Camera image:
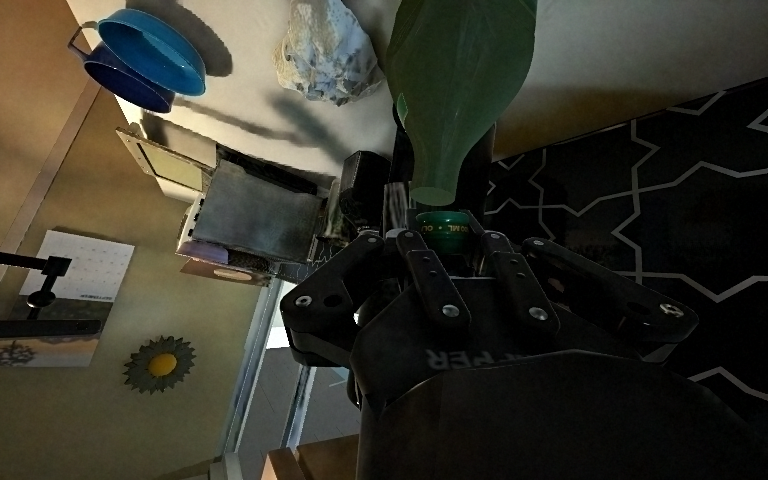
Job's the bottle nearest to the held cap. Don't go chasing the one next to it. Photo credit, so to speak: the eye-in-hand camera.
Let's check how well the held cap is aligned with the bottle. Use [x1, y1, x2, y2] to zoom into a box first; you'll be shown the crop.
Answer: [380, 160, 490, 270]
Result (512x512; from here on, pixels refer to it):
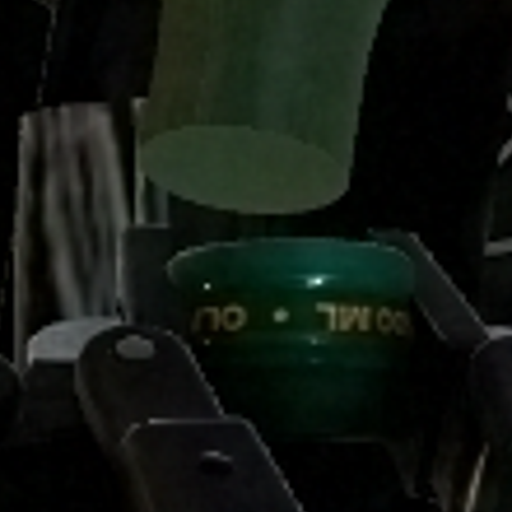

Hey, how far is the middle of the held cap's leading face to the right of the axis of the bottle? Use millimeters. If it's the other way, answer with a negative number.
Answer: 7

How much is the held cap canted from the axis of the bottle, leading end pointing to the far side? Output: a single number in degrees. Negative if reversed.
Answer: -9.4

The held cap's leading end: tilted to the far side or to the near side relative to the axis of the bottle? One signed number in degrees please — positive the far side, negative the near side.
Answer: -9.4

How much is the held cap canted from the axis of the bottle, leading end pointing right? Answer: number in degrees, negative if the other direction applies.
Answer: -8.6

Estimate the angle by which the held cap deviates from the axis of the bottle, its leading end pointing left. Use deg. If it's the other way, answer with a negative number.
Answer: 8.6

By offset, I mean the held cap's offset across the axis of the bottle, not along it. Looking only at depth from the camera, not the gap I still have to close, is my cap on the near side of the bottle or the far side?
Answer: It's on the far side.

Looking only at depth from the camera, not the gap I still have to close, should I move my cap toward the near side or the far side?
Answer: Toward the near side.

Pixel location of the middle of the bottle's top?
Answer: (240, 173)

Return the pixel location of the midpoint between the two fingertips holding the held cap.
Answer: (257, 289)

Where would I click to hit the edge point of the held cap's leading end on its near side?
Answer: (297, 236)

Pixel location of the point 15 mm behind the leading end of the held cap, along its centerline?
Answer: (286, 374)

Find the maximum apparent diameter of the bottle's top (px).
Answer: 212

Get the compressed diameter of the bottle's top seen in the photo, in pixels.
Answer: 84

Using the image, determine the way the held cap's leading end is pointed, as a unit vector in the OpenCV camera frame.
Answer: [0.02, -1.00, 0.07]

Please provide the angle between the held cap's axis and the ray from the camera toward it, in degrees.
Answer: 80.3

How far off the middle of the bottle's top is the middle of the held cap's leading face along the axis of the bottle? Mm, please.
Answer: 5 mm

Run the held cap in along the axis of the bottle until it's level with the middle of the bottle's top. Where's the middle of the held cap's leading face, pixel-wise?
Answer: (292, 221)
